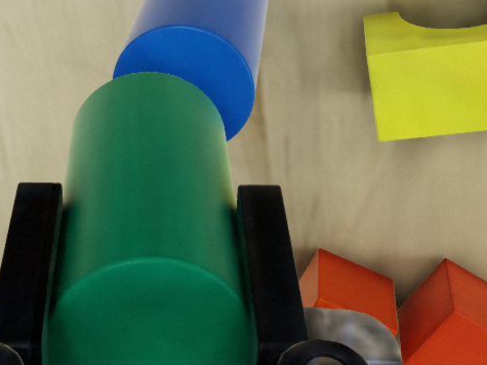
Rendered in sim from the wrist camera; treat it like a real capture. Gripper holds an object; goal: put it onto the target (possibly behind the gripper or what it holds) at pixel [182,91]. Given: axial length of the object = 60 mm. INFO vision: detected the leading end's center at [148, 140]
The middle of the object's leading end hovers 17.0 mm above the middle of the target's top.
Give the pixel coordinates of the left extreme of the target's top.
[112, 71]
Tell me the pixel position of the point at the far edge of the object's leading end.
[130, 204]
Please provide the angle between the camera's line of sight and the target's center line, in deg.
28.1°
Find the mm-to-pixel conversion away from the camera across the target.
4.3
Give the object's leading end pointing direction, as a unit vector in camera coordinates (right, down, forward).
[-0.04, -0.40, 0.92]
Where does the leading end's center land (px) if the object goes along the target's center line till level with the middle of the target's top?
[161, 99]
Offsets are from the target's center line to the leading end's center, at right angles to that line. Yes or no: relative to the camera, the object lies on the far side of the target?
Yes
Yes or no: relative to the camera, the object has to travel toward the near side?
Yes
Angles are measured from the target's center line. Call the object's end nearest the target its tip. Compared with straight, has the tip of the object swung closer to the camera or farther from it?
farther
